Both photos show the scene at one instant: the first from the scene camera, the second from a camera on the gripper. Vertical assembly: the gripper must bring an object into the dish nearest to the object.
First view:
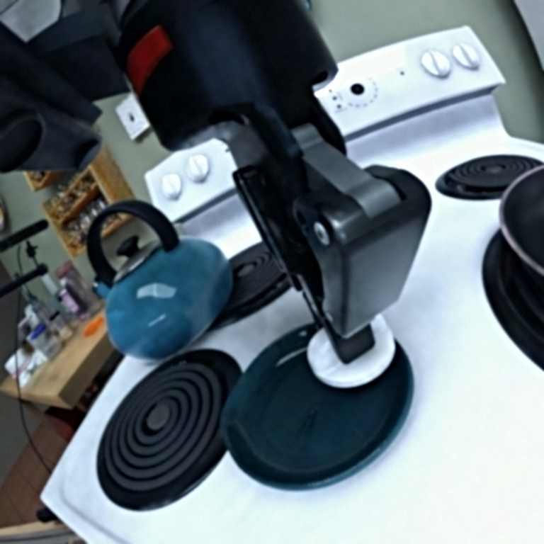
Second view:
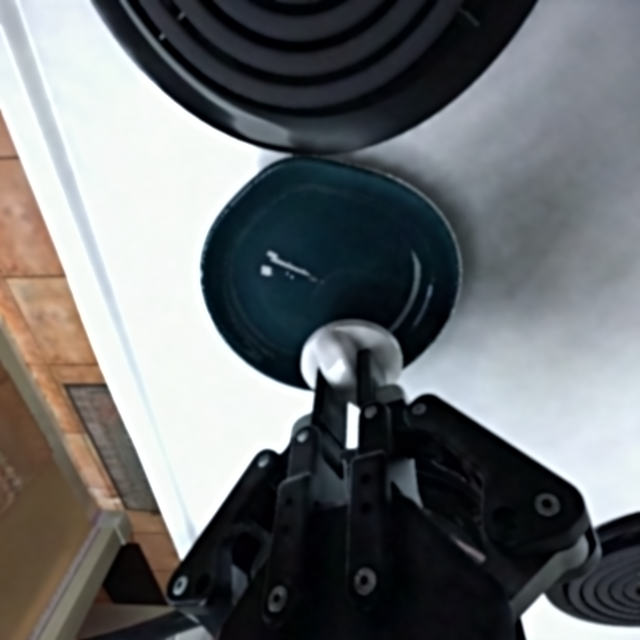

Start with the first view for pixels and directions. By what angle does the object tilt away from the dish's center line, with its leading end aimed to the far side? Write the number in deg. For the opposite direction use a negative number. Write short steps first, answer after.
Leading end at (352, 351)
10 mm back along its center line: (348, 340)
If it were straight, that would be at (346, 340)
The difference has a component of 0.3 px to the near side
At about 1.2 px/mm, that's 0.3 / 1.2 = 0.2 mm
Its back end leans asin(0.2 / 10) = 1° that way, so its leading end points to the far side
So: 1
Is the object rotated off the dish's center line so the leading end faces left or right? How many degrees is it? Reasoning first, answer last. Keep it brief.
Leading end at (352, 351)
10 mm back along its center line: (348, 340)
If it were straight, that would be at (346, 340)
The difference has a component of 1.2 px right
At about 1.76 px/mm, that's 1.2 / 1.76 = 0.7 mm
Its back end leans asin(0.7 / 10) = 4° that way, so its leading end points left
So: Left, 4°
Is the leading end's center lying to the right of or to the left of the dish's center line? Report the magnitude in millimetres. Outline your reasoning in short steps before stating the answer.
Leading end at (352, 351), dish at (306, 388)
Gap along the axis ≈ 10.5 mm
Pushed straight in, it lands at (356, 362)
Its miss has a component of 56.7 px right
Scale that way ≈ 1.64 px/mm
Offset = 56.7 / 1.64 = 34.6 mm
So: Right, 34.6 mm
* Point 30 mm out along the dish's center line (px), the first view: (285, 358)
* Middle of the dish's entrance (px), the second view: (327, 294)
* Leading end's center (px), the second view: (351, 360)
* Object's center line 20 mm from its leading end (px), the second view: (352, 387)
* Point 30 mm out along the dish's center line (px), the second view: (324, 325)
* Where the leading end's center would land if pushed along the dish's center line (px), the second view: (351, 348)
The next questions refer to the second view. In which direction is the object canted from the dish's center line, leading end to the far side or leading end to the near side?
Near side
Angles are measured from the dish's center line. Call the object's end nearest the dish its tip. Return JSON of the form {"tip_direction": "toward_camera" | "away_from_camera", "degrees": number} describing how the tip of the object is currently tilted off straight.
{"tip_direction": "toward_camera", "degrees": 4}
